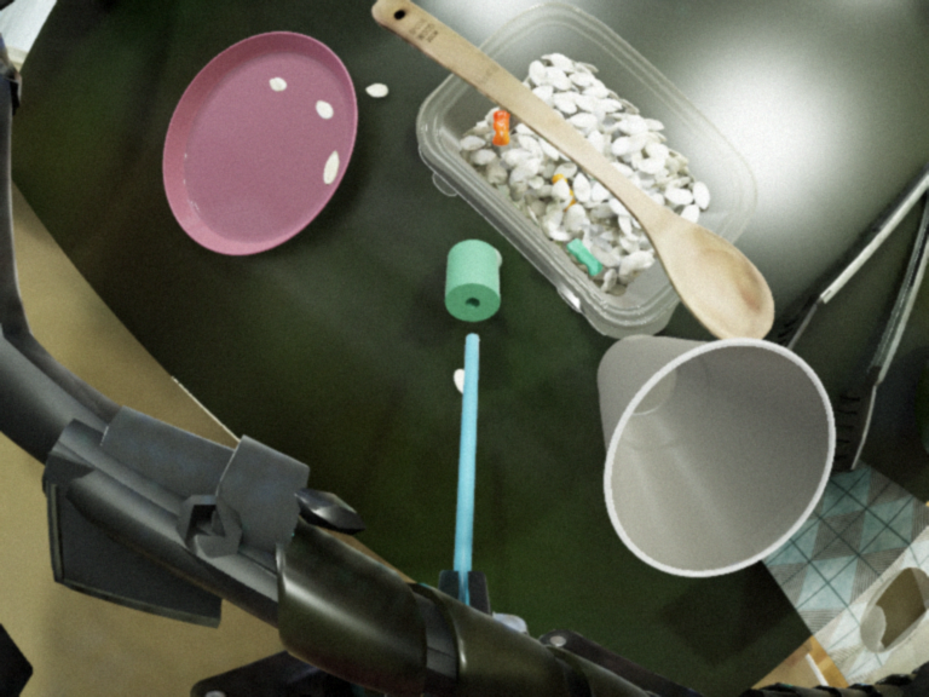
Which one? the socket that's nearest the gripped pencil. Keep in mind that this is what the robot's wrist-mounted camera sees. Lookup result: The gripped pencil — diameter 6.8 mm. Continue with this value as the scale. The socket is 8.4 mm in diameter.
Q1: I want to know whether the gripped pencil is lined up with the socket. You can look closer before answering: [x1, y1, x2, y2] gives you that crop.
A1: [380, 270, 530, 420]
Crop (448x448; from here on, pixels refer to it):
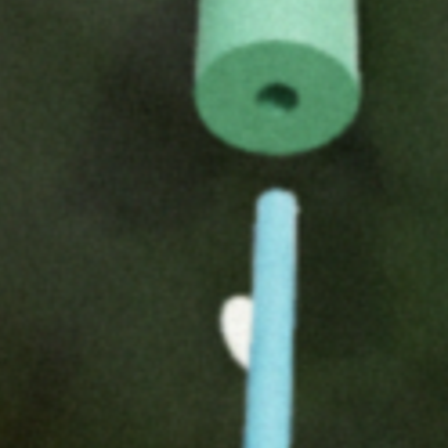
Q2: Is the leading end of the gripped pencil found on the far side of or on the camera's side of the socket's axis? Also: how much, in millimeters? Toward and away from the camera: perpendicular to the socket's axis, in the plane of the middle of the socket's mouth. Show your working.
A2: Leading end at [277, 200], socket at [276, 99]
Gap along the axis ≈ 30.5 mm
Pushed straight in, it lands at [278, 76]
Its miss has a component of 23.3 px towards the camera
Scale that way ≈ 3.79 px/mm
Offset = 23.3 / 3.79 = 6.1 mm
So: 6.1 mm to the camera's side
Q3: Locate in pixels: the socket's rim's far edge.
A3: [276, 114]
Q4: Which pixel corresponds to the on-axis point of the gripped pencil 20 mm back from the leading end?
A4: [273, 294]
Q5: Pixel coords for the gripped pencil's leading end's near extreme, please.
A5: [277, 187]
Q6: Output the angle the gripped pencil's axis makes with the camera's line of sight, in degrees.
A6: 50
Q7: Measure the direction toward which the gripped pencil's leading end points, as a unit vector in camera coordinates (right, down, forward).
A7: [0.04, -0.78, 0.62]
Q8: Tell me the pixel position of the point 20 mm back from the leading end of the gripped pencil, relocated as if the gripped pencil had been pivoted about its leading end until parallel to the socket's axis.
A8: [276, 293]
